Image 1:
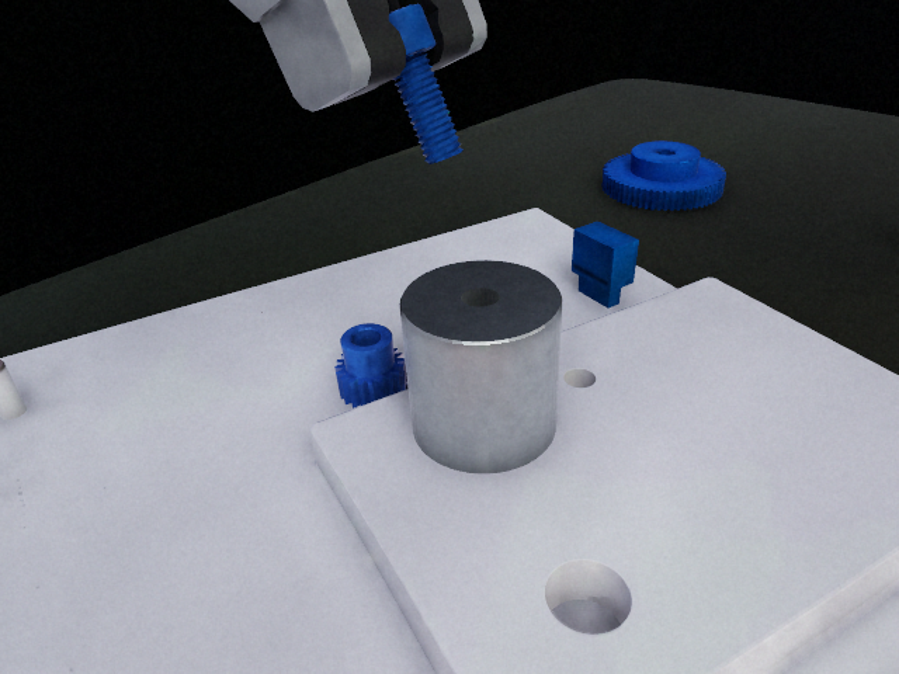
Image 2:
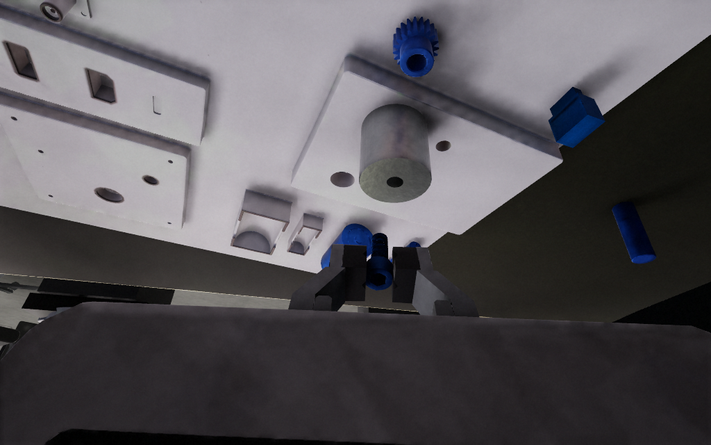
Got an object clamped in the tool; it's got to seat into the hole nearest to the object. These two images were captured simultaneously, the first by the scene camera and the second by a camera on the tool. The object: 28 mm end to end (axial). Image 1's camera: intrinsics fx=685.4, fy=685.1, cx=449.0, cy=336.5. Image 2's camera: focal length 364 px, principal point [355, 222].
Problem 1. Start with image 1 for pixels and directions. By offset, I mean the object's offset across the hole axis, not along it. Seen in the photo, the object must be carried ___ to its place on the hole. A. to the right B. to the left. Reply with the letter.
A

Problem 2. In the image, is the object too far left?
Yes

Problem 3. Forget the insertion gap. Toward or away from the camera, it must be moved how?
Away from the camera

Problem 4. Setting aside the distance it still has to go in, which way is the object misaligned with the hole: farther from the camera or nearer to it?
Nearer

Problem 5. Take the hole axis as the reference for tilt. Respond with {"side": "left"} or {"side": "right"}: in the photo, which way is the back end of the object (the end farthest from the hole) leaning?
{"side": "left"}

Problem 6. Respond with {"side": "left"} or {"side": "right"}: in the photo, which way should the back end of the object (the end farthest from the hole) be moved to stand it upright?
{"side": "right"}

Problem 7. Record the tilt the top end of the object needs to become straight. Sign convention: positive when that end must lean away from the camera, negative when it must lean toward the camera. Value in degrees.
-13°

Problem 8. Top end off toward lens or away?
away

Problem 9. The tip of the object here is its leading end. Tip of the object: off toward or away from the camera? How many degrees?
Toward, 13°
